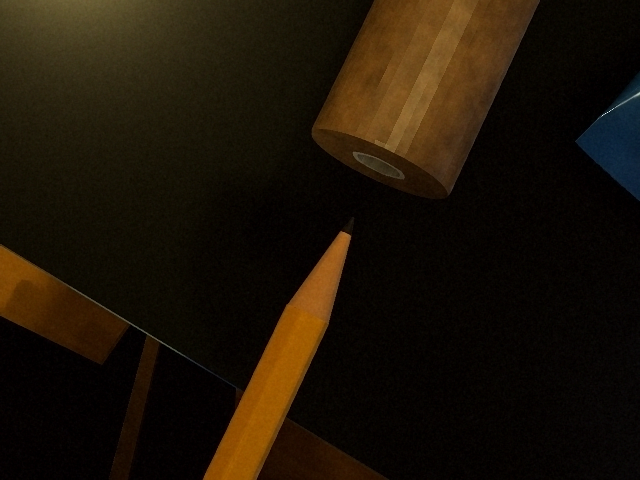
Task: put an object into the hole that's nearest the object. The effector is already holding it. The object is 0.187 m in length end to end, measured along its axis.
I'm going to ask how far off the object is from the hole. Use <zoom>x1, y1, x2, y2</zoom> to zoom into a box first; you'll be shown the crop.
<zoom>190, 50, 540, 400</zoom>
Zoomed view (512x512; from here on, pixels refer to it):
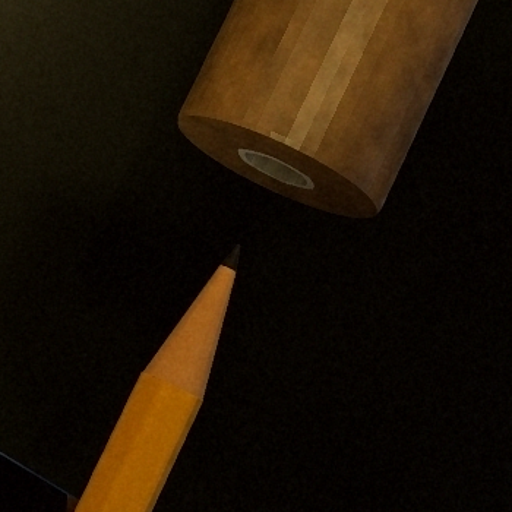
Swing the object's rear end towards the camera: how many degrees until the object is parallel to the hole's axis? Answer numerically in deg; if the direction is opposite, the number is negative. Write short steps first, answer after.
If it were straight, the object would be seen about 83° from end-on
It's seen about 78° from end-on
Its rear end leans 83 - 78 = 5° closer to the camera, so its leading end points farther from the camera
=> -5
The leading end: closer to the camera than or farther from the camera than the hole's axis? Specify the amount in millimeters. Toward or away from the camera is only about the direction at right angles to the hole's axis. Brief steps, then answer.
Leading end at [239, 244], hole at [275, 169]
Gap along the axis ≈ 10.2 mm
Pushed straight in, it lands at [278, 161]
Its miss has a component of 8.1 px closer to the camera
Scale that way ≈ 1.98 px/mm
Offset = 8.1 / 1.98 = 4.1 mm
=> Closer, 4.1 mm
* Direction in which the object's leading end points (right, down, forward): [0.43, -0.89, 0.16]
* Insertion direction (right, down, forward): [0.43, -0.90, 0.07]
